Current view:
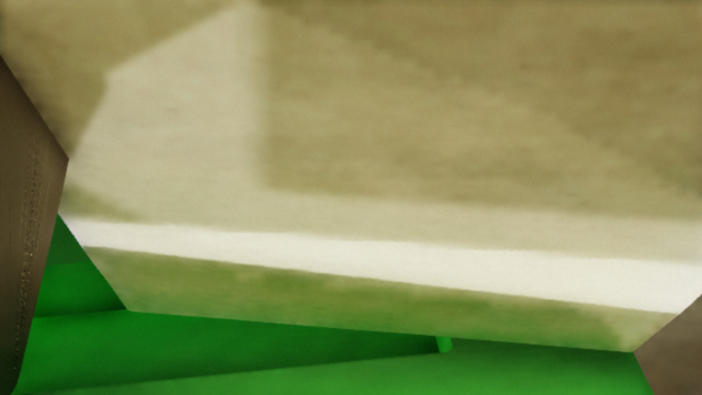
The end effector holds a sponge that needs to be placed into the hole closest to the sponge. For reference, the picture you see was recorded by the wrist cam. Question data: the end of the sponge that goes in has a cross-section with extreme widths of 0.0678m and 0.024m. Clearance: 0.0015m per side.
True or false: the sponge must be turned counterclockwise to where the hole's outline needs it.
True
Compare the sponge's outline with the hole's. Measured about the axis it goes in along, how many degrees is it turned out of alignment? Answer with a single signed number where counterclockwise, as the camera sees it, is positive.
-10 degrees
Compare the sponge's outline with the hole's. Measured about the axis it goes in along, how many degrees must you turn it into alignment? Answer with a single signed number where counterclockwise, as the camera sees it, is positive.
+10 degrees
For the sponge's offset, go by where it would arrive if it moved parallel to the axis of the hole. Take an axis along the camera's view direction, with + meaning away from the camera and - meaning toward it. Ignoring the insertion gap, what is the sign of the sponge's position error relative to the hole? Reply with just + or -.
-
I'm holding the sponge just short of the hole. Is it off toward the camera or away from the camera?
It's off toward the camera.
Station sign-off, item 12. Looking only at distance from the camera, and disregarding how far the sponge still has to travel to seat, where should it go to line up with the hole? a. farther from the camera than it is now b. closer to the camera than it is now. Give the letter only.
a
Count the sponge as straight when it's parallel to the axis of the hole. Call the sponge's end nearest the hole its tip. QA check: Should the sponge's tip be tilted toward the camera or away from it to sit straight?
The tip should be tilted 27° toward the camera.
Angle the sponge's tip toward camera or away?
toward
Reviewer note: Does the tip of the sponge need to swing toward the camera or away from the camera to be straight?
The tip needs to swing 27° toward the camera.
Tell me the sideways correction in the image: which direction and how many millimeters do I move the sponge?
Left, 26.5 mm
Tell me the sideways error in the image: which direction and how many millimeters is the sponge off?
Right, 26.5 mm
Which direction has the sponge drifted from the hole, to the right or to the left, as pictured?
It has drifted to the right.
